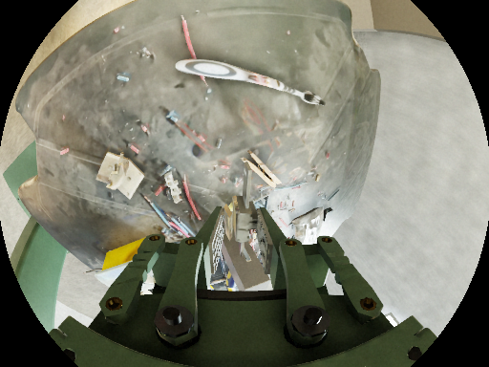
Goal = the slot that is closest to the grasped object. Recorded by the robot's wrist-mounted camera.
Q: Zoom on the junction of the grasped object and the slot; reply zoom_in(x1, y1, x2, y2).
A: zoom_in(200, 190, 300, 290)
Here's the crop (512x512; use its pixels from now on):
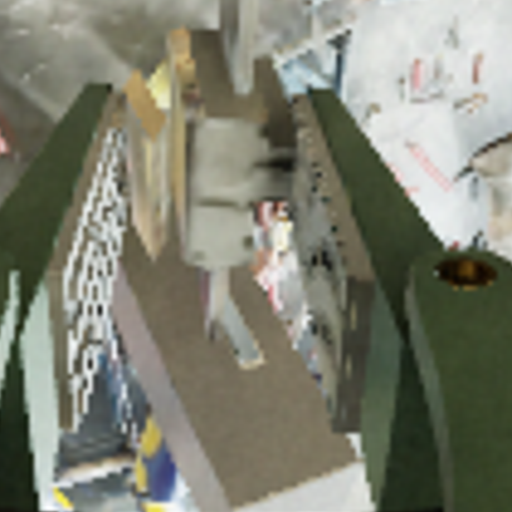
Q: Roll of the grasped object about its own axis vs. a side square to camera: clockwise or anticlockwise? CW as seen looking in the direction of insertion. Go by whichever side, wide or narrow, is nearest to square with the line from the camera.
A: anticlockwise
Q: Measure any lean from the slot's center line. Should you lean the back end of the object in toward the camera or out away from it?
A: toward
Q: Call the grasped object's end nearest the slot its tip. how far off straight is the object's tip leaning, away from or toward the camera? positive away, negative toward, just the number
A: -6°
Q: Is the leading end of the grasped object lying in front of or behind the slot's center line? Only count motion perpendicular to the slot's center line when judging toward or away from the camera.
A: in front
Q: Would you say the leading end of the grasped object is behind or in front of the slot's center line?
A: in front
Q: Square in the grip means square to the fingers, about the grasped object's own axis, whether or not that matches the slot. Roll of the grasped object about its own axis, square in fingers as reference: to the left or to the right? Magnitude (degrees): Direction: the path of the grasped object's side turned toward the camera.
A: right, 9°
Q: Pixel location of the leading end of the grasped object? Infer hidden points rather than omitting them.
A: (208, 309)
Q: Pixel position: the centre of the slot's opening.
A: (232, 326)
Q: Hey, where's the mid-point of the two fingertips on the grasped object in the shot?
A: (208, 153)
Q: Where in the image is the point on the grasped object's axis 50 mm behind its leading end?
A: (219, 127)
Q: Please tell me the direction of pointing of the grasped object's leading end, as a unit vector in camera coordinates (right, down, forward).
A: [-0.06, 0.89, 0.45]
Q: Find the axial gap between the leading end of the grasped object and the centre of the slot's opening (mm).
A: 23.0 mm
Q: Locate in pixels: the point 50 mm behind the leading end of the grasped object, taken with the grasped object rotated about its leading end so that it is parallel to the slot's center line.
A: (220, 146)
